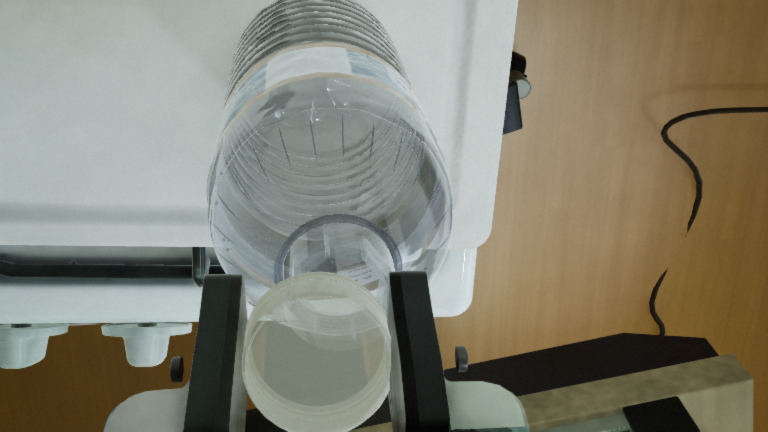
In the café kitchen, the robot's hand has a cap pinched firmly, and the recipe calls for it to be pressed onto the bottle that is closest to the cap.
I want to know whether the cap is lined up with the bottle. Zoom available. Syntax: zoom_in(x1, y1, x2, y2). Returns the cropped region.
zoom_in(140, 122, 450, 432)
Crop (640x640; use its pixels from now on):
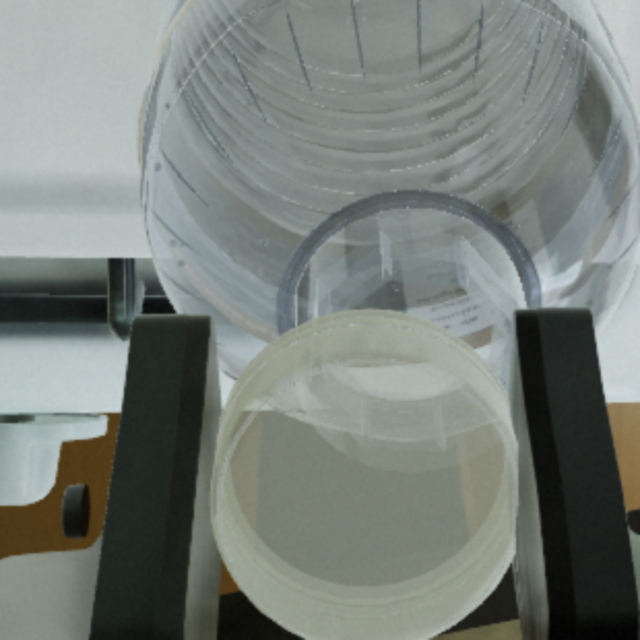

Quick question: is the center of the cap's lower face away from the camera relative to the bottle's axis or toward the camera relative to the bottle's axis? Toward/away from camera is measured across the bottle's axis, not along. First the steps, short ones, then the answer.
Leading end at (367, 456), bottle at (415, 362)
Gap along the axis ≈ 21.3 mm
Pushed straight on, it lands at (361, 345)
Its miss has a component of 21.8 px toward the camera
Scale that way ≈ 8.71 px/mm
Offset = 21.8 / 8.71 = 2.5 mm
=> Toward

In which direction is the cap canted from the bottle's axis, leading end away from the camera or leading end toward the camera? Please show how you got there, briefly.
If it were straight, the cap would be seen about 32° from end-on
It's seen about 18° from end-on
Its tail end leans 32 - 18 = 14° toward the camera, so its leading end points away from the camera
=> Away

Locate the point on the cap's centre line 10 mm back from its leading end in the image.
(369, 493)

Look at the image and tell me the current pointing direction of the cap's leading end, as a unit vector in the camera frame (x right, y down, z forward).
[-0.08, -0.17, 0.98]

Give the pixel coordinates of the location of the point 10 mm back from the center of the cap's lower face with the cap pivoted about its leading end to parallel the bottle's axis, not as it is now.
(371, 518)
